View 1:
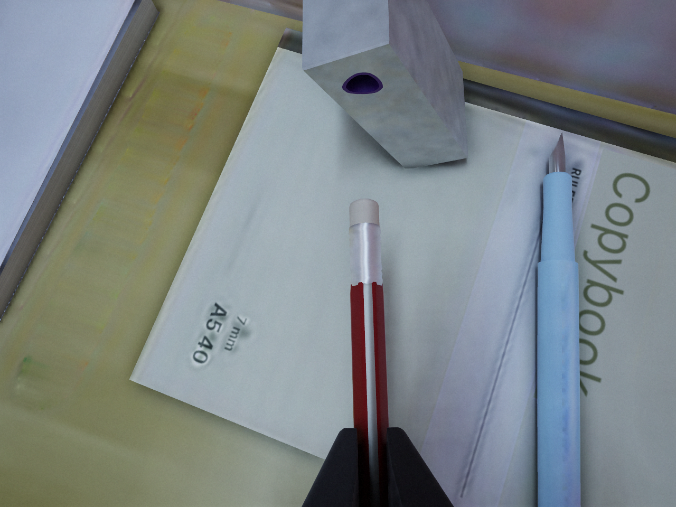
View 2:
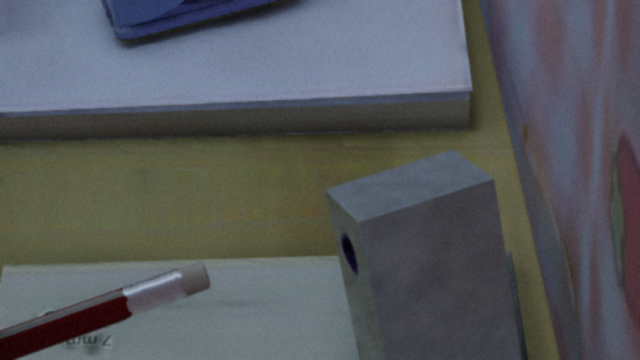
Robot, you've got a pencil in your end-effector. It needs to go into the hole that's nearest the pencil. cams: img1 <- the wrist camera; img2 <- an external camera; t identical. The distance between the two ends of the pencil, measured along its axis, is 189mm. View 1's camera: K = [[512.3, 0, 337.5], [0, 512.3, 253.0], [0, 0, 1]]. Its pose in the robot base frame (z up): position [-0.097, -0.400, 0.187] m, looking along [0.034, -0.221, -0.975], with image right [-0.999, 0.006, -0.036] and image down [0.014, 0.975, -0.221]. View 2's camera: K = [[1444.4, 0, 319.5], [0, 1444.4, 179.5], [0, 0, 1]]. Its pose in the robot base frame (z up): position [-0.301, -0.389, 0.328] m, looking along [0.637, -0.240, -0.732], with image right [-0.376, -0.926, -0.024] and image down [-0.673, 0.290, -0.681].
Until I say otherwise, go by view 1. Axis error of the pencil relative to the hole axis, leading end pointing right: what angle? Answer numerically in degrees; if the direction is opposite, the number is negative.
-1

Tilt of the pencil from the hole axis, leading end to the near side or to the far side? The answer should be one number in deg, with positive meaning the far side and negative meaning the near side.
-1

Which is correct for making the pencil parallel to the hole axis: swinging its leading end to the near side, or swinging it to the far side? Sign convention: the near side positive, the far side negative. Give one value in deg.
-1

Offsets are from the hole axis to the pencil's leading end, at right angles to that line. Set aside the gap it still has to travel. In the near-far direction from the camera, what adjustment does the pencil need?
Move it farther from the camera.

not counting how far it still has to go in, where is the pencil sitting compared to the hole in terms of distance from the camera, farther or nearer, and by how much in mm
nearer, 8.9 mm

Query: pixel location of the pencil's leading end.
x=363, y=201

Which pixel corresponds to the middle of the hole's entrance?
x=362, y=84

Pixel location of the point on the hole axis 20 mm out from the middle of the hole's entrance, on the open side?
x=364, y=156

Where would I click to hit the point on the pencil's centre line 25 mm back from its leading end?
x=367, y=312

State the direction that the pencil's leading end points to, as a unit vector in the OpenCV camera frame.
[-0.02, -0.98, 0.20]

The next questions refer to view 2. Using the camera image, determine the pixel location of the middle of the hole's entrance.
x=349, y=253

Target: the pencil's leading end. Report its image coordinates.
x=206, y=273

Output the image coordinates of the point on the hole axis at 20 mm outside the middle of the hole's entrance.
x=270, y=279

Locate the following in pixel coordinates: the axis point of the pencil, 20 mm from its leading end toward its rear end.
x=121, y=303

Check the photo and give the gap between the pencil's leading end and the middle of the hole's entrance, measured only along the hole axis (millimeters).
34.7

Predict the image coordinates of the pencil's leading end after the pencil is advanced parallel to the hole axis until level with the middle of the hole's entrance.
x=348, y=227

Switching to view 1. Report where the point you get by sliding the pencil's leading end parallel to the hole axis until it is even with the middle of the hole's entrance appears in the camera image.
x=361, y=64
